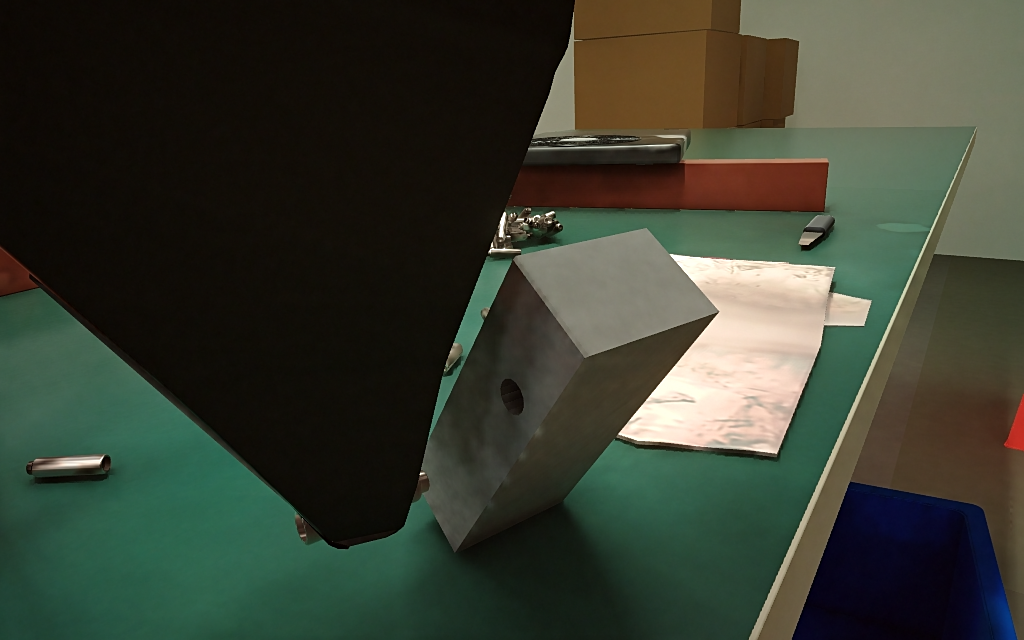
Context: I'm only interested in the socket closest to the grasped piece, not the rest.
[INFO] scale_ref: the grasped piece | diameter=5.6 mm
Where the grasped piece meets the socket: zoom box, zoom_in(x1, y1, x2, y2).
zoom_in(220, 220, 600, 600)
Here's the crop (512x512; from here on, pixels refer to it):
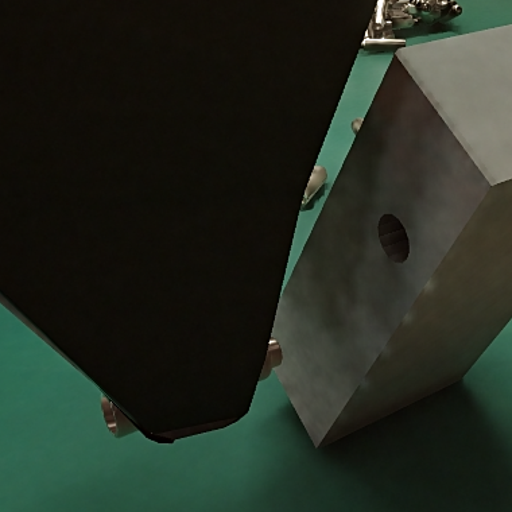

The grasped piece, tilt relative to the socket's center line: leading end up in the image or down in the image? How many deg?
1 degree down

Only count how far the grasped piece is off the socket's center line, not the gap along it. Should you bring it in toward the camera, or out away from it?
In toward the camera
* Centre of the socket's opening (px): (393, 238)
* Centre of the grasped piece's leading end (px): (276, 350)
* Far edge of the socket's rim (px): (380, 244)
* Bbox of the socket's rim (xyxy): [378, 213, 409, 263]
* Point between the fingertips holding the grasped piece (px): (118, 408)
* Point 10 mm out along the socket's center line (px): (329, 261)
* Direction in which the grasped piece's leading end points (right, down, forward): [0.81, -0.22, 0.55]
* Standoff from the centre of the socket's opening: 18.7 mm
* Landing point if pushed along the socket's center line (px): (397, 301)
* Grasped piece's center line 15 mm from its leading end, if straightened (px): (161, 396)
